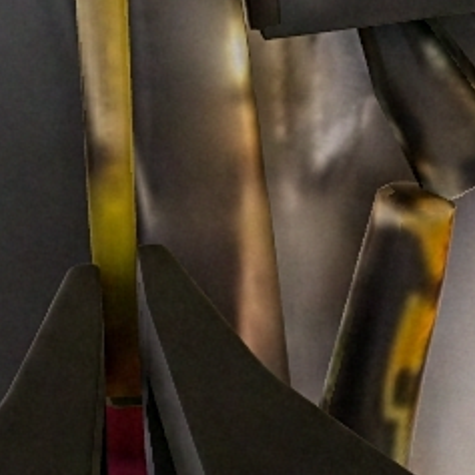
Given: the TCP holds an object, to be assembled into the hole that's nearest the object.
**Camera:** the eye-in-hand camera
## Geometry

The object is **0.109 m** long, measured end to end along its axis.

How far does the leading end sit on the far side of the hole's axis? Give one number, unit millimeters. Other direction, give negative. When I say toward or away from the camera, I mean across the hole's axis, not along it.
0.5
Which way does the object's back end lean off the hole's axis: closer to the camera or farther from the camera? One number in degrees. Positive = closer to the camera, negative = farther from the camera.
6
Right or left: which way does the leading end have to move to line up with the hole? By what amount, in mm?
right, 1.6 mm
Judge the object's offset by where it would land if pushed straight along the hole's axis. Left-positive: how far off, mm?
1.6 mm
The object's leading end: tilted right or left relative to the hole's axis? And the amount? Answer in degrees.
left, 1 degree
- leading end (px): (122, 392)
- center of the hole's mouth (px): (136, 396)
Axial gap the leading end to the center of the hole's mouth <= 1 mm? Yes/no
yes
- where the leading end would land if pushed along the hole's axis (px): (123, 394)
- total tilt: 6 degrees
